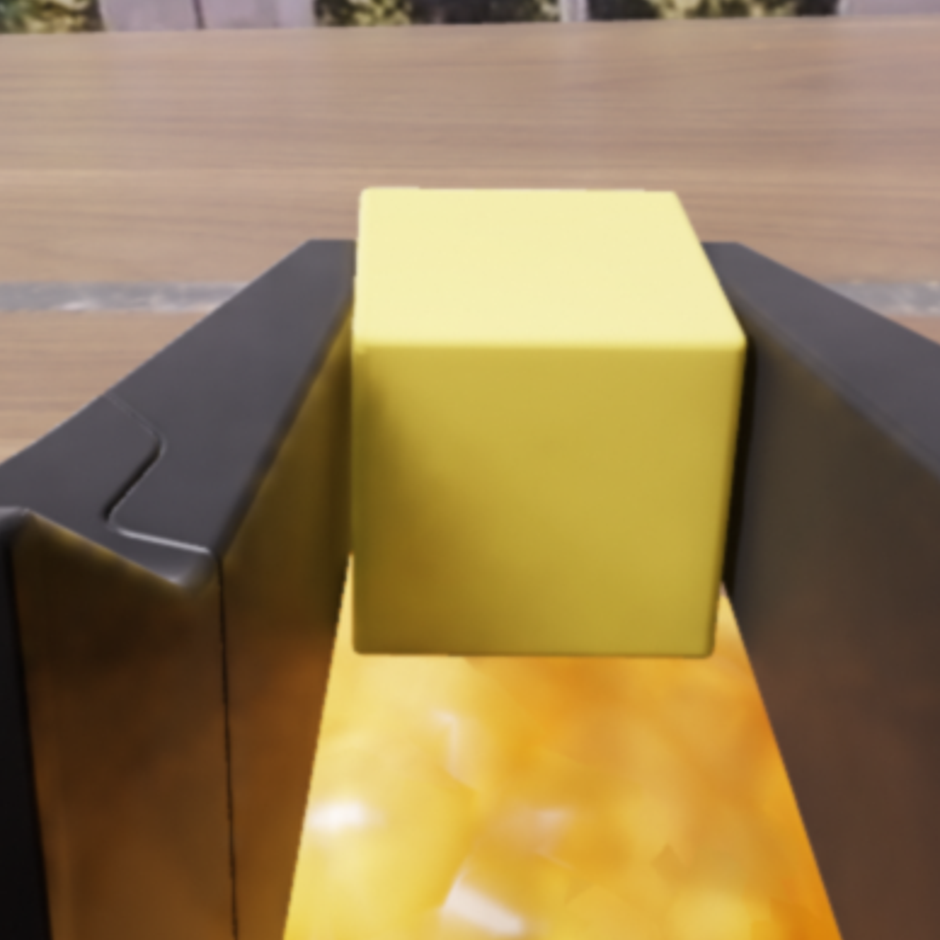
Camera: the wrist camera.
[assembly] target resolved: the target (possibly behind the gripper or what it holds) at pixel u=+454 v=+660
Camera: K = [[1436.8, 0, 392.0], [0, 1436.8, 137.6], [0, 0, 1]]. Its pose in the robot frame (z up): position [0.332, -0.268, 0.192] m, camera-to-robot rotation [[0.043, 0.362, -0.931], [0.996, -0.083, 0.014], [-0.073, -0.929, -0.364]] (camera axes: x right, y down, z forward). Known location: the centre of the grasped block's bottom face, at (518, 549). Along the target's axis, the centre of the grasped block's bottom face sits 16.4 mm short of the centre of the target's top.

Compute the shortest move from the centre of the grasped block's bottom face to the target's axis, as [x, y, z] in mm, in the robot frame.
[-7.4, -5.2, 0.0]
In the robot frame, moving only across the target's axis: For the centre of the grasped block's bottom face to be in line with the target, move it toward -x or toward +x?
-x
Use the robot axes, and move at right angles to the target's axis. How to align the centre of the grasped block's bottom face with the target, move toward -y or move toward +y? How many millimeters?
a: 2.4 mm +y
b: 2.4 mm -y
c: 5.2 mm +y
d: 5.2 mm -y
d
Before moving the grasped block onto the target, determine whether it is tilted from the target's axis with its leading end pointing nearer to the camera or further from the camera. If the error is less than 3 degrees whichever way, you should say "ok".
ok
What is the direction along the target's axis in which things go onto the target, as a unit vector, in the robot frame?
[0.00, 0.00, -1.00]
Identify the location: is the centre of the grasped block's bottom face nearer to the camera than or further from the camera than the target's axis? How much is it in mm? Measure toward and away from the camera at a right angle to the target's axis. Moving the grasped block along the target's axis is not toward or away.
7.1 mm nearer
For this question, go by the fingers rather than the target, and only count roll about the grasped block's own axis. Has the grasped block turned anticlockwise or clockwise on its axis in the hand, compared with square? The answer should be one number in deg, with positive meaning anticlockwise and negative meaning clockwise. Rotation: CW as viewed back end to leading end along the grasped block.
-0.2
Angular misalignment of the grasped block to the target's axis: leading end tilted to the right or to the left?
left
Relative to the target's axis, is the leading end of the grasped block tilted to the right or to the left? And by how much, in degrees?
4.7 degrees left
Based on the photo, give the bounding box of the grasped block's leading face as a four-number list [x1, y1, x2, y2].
[351, 458, 715, 663]
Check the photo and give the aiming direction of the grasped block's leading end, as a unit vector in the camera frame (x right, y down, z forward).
[-0.01, 0.94, 0.35]
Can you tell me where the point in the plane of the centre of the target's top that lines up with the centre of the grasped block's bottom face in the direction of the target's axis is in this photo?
(527, 719)
